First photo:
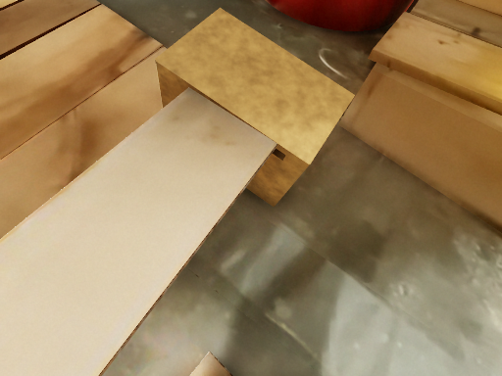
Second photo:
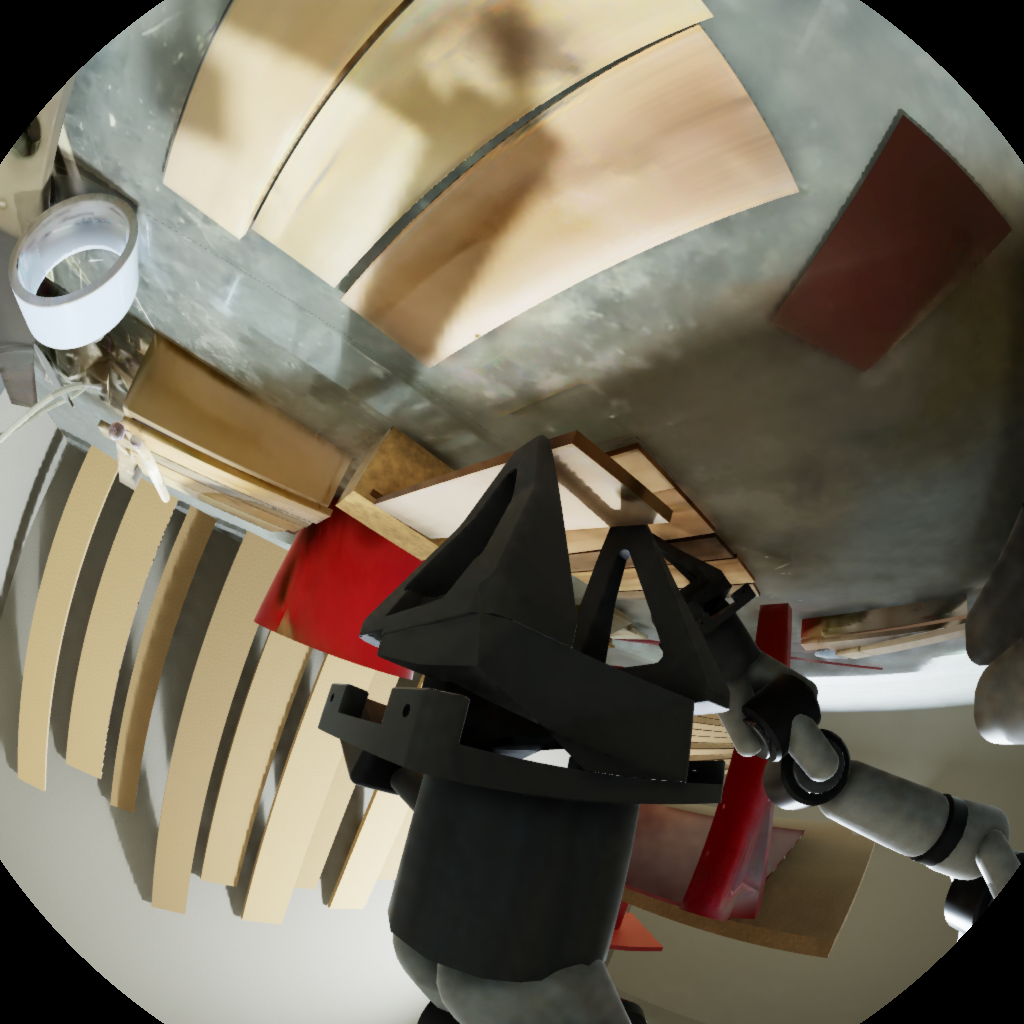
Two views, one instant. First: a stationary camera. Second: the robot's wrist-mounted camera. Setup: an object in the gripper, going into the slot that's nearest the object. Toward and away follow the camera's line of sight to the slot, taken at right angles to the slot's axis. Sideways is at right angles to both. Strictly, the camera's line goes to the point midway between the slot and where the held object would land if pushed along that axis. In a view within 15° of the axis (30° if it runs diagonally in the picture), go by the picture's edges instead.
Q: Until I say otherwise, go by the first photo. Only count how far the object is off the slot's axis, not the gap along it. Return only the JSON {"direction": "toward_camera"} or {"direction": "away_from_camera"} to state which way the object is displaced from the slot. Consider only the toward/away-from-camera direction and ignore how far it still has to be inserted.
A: {"direction": "toward_camera"}
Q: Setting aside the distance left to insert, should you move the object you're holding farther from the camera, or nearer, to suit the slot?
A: Farther
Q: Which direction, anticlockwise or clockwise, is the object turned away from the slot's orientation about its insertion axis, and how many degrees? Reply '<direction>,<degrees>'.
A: anticlockwise,2
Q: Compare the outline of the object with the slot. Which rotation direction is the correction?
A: Clockwise
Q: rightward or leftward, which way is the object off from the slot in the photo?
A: leftward
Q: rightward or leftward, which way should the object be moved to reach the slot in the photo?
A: rightward
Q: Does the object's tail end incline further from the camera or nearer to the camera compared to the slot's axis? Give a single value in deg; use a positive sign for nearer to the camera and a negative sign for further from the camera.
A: 8
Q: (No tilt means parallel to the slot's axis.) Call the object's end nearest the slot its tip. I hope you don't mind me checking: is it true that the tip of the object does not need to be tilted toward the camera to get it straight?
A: No
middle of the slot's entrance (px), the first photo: (240, 128)
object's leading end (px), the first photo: (232, 117)
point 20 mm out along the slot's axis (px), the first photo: (217, 155)
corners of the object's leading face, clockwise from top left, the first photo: (188, 86), (278, 142), (275, 148), (188, 94)
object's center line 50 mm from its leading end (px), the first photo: (166, 185)
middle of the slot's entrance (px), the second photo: (399, 510)
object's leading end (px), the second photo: (403, 519)
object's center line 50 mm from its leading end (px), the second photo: (427, 514)
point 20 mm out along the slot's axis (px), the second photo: (410, 505)
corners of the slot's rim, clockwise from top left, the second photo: (373, 488), (428, 526), (426, 532), (369, 494)
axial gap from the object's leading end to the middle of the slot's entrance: 0.5 mm
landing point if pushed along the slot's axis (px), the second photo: (403, 519)
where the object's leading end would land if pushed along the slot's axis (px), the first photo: (232, 117)
